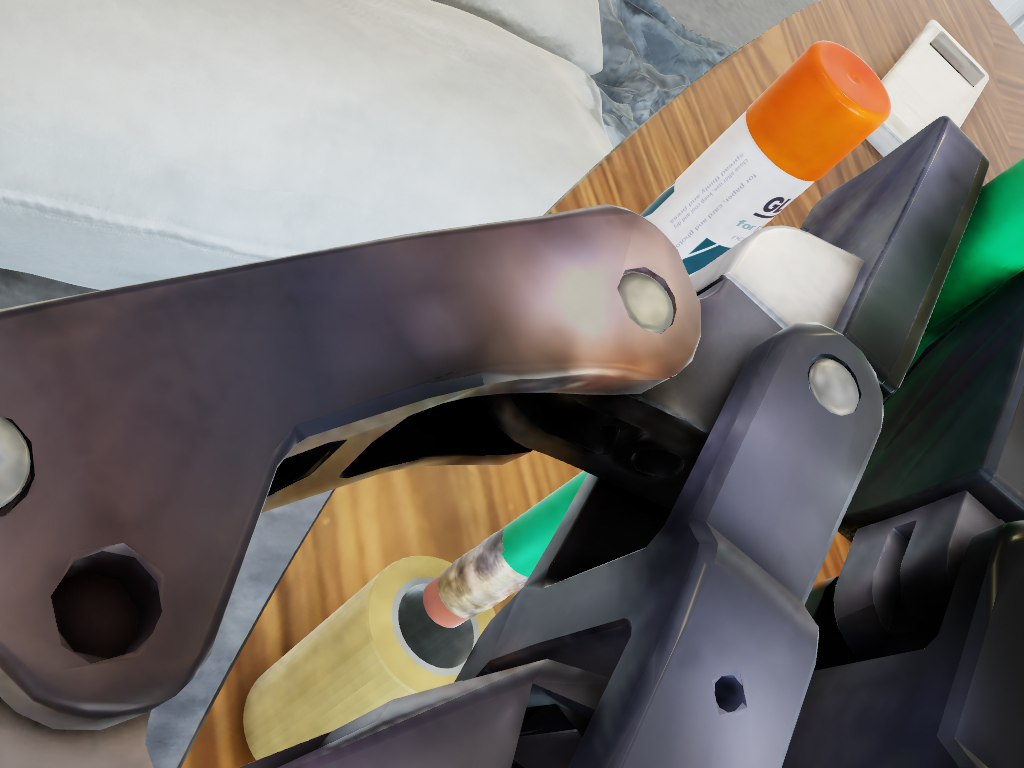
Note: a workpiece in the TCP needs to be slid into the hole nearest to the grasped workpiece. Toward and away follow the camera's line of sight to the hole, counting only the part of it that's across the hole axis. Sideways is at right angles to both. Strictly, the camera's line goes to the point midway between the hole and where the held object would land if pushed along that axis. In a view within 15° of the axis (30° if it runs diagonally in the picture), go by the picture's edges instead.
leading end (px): (441,605)
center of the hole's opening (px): (436,625)
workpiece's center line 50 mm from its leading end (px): (617,482)
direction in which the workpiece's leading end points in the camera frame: [-0.55, 0.48, 0.68]
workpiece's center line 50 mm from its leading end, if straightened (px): (613,474)
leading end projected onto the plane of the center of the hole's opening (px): (438,608)

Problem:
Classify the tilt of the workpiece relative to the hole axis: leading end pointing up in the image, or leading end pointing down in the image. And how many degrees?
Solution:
up, 1.4°

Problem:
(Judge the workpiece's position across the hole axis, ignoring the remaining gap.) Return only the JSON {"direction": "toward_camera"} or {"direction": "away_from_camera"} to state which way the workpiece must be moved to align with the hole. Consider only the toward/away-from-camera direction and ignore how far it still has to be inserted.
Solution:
{"direction": "toward_camera"}
